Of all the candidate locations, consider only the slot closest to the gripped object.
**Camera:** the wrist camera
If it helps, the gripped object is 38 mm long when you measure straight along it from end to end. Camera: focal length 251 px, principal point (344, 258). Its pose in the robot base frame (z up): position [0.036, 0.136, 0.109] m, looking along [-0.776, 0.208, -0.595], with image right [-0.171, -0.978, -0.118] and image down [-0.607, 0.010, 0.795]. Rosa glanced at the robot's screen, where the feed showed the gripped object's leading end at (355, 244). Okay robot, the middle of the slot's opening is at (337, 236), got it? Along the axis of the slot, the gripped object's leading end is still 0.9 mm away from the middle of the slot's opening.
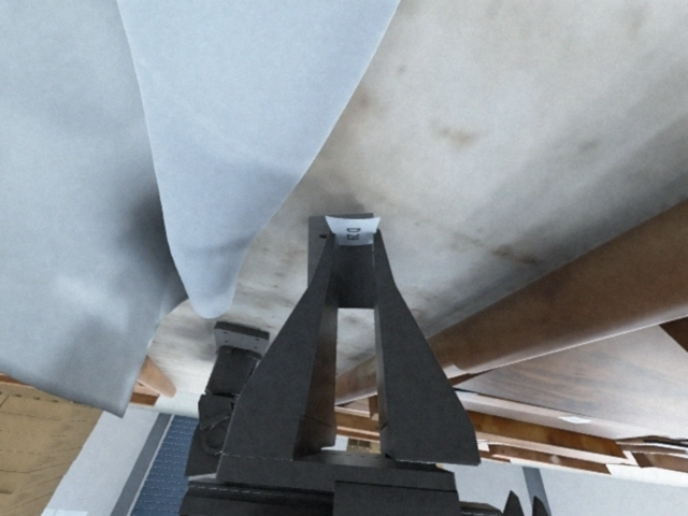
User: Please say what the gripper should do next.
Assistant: Swing the gripped object's back end 8° left and 5° down in the image, pivoting on its leading end. Move the gripped object 9.7 mm left and 4.5 mm up in the image. Then push it straight in.
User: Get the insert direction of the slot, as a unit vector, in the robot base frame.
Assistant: [-0.85, 0.00, -0.52]
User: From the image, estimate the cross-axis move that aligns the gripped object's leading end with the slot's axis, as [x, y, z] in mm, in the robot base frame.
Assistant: [2.3, 9.7, -3.7]
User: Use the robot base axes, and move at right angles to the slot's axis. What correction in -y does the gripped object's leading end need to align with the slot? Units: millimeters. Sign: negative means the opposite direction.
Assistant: -9.7
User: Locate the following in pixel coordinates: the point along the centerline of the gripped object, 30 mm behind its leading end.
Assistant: (354, 225)
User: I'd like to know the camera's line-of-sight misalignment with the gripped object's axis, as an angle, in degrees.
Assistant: 14°
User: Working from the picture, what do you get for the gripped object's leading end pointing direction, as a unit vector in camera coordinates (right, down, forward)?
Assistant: [0.06, 0.19, 0.98]
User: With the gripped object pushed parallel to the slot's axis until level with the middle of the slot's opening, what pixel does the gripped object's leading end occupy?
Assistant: (355, 244)
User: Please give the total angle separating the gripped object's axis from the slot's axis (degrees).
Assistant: 9°
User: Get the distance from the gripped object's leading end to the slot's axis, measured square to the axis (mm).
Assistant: 10.7 mm
